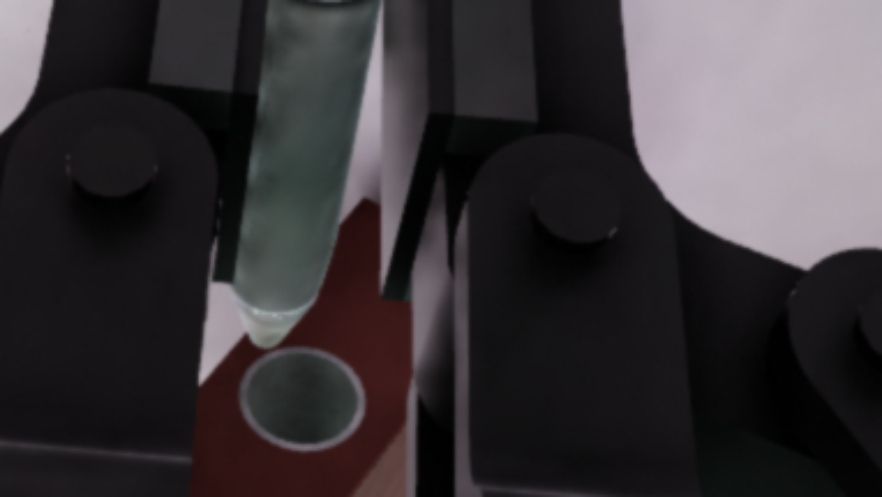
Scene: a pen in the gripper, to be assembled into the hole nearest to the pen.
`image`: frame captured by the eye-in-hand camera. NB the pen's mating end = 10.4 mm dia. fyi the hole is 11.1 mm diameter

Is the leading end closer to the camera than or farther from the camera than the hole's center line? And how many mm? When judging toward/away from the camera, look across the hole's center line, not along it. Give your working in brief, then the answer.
Leading end at [265, 336], hole at [302, 397]
Gap along the axis ≈ 3.4 mm
Pushed straight in, it lands at [262, 358]
Its miss has a component of 33.7 px farther from the camera
Scale that way ≈ 8.04 px/mm
Offset = 33.7 / 8.04 = 4.2 mm
So: 4.2 mm farther

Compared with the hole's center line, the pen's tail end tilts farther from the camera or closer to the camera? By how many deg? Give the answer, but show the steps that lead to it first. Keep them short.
If it were straight, the pen would be seen about 39° from end-on
It's seen about 34° from end-on
Its tail end leans 39 - 34 = 5° closer to the camera, so its leading end points farther from the camera
So: 5° closer

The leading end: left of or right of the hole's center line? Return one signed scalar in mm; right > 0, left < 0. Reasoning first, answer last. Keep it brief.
Leading end at [265, 336], hole at [302, 397]
Gap along the axis ≈ 3.4 mm
Pushed straight in, it lands at [262, 358]
Its miss has a component of 44.5 px left
Scale that way ≈ 9.94 px/mm
Offset = 44.5 / 9.94 = 4.5 mm
So: -4.5

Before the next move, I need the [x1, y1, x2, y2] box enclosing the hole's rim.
[247, 353, 357, 444]

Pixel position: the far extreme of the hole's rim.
[307, 353]

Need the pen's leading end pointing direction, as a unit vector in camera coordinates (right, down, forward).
[-0.10, 0.69, 0.72]

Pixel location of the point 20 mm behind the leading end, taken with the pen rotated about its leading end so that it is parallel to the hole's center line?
[281, 201]
